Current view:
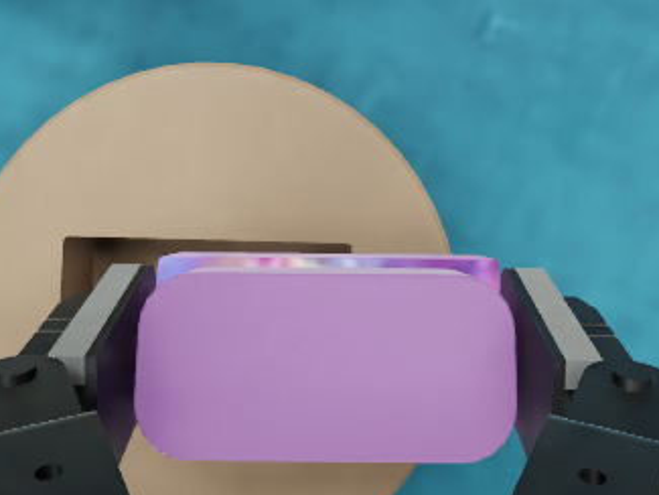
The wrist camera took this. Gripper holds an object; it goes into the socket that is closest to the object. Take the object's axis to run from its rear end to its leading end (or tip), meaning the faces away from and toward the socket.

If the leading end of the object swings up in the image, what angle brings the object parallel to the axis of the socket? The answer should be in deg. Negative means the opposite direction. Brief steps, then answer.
Leading end at [328, 334]
30 mm back along its center line: [326, 356]
If it were straight, that would be at [323, 374]
The difference has a component of 17.9 px up in the image
At about 6.29 px/mm, that's 17.9 / 6.29 = 2.8 mm
Its rear end leans asin(2.8 / 30) = 5° that way, so its leading end points down in the image
Answer: 5
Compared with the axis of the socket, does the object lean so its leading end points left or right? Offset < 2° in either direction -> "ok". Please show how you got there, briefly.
Leading end at [328, 334]
30 mm back along its center line: [326, 356]
If it were straight, that would be at [323, 374]
The difference has a component of 2.6 px right
At about 6.11 px/mm, that's 2.6 / 6.11 = 0.4 mm
Its rear end leans asin(0.4 / 30) = 1° that way, so its leading end points left
Answer: ok
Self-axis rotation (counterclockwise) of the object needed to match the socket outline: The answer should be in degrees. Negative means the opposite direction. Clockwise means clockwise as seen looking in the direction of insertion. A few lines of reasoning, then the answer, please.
Across its leading end, its midline runs from [172, 332] to [485, 335]
Matched to the socket, that would run from [172, 330] to [485, 338]
So it's rolled about 1° counterclockwise
Answer: -1
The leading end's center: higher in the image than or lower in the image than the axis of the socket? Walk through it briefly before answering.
Leading end at [328, 334], socket at [204, 315]
Gap along the axis ≈ 14.1 mm
Pushed straight in, it lands at [330, 319]
Its miss has a component of 3.8 px down in the image
Scale that way ≈ 4.77 px/mm
Offset = 3.8 / 4.77 = 0.8 mm
Answer: lower
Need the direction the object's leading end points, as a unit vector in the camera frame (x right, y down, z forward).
[0.00, 0.19, 0.98]
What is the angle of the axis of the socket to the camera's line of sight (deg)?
14°
